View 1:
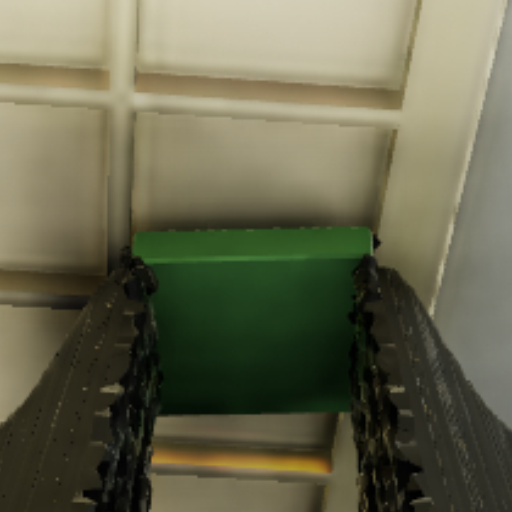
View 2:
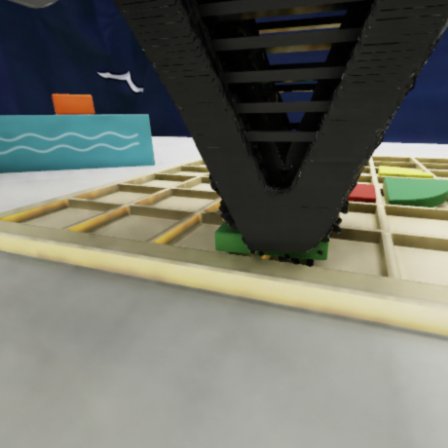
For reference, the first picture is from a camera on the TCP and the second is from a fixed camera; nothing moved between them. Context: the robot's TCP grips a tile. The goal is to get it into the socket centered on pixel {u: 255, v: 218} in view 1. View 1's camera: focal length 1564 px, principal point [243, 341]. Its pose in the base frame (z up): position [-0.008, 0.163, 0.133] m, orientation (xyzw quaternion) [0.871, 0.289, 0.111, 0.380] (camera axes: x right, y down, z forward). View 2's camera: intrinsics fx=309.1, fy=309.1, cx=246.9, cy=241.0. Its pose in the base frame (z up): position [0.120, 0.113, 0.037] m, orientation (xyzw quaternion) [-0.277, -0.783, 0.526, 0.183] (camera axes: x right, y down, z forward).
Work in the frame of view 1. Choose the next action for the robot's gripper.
Twist the tile 6.1° clockwise, as seen from its tail end. Shift the tile 13 mm nearer to the camera. Then push it straight in.
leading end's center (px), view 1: [255, 310]
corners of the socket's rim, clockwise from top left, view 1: [131, 108], [399, 128], [364, 315], [126, 298]
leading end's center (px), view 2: [276, 234]
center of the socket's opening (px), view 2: [326, 244]
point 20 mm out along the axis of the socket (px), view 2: [334, 164]
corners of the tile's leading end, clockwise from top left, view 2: [241, 216], [327, 221], [327, 261], [214, 251]
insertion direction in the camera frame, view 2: [0.01, 0.92, 0.38]
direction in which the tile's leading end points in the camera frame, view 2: [0.02, 0.92, 0.40]
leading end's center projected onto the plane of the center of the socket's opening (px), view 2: [276, 239]
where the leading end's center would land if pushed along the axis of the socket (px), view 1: [255, 302]
